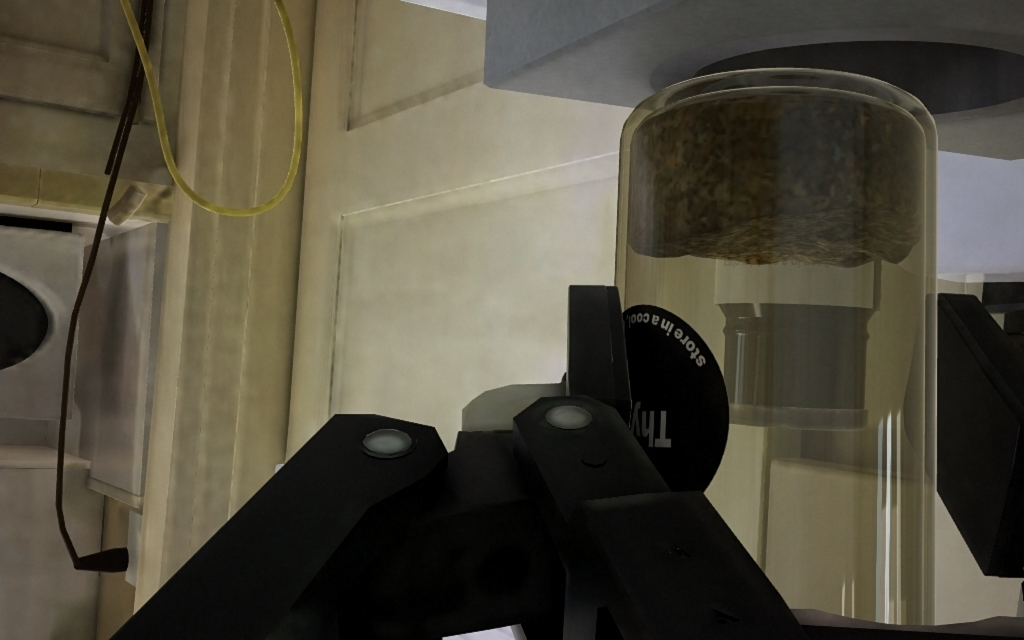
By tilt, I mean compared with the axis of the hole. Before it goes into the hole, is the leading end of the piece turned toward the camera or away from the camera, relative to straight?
away

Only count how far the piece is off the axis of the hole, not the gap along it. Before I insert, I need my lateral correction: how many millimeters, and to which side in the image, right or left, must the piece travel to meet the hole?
12 mm, right

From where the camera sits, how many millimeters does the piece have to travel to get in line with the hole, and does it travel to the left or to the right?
12 mm, to the right

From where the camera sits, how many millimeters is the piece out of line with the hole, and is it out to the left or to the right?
12 mm, to the left

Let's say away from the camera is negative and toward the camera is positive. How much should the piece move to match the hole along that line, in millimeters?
+2 mm

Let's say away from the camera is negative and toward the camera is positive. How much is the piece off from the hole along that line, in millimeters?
-2 mm

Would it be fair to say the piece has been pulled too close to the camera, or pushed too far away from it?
pushed
